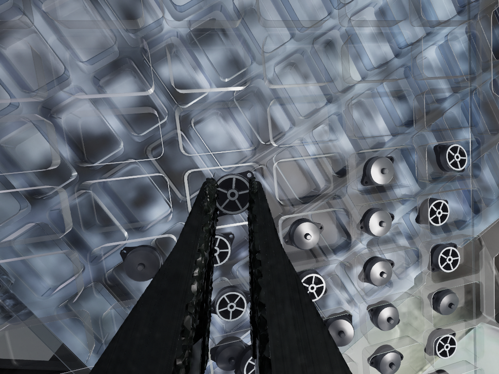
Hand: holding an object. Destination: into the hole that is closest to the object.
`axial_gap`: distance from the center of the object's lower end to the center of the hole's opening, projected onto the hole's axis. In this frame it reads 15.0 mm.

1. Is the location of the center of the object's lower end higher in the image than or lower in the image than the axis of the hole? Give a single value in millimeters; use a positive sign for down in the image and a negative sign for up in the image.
0.2
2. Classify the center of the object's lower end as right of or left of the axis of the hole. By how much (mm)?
Right, 2.1 mm
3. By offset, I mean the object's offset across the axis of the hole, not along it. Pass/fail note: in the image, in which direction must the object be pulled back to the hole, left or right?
Left
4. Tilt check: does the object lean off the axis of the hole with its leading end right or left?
Right
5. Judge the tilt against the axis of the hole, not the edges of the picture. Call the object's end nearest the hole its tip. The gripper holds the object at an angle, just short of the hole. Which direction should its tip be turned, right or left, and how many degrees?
Left, 9.1 degrees
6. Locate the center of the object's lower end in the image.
[233, 193]
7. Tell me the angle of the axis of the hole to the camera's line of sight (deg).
7.4°
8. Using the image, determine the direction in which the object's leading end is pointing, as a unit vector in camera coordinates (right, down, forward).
[-0.03, -0.06, 1.00]
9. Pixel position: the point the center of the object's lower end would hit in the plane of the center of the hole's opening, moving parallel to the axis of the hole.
[229, 190]
